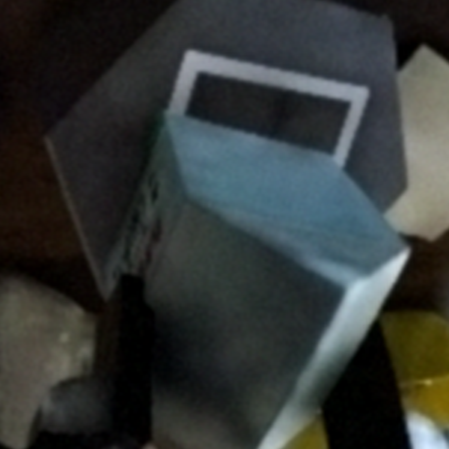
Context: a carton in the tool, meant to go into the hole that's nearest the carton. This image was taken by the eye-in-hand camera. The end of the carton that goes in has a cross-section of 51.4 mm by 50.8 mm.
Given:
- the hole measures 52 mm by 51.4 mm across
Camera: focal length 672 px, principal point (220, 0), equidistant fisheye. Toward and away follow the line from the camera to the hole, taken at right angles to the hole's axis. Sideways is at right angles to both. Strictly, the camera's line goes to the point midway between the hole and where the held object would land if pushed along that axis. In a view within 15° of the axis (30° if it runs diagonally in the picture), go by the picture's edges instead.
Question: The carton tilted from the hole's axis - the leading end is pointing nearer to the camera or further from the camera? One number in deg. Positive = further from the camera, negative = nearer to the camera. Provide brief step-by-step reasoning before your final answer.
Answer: Leading end at (217, 213)
50 mm back along its center line: (256, 318)
If it were straight, that would be at (296, 317)
The difference has a component of 21.7 px nearer to the camera
At about 3.21 px/mm, that's 21.7 / 3.21 = 6.8 mm
Its tail end leans asin(6.8 / 50) = 8° that way, so its leading end points further from the camera
Answer: +8
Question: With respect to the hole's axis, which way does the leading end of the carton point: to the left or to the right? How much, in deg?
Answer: right, 8 degrees
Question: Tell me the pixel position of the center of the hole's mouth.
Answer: (252, 170)
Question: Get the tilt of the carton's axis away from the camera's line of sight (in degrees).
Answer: 29 degrees
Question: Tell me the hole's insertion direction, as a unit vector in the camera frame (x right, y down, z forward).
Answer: [-0.35, -0.19, 0.92]
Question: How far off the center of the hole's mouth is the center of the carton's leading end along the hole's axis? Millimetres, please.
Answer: 7.1 mm
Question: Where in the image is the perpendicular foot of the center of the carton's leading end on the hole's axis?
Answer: (262, 181)
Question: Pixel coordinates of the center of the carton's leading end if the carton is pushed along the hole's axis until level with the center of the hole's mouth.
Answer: (208, 202)
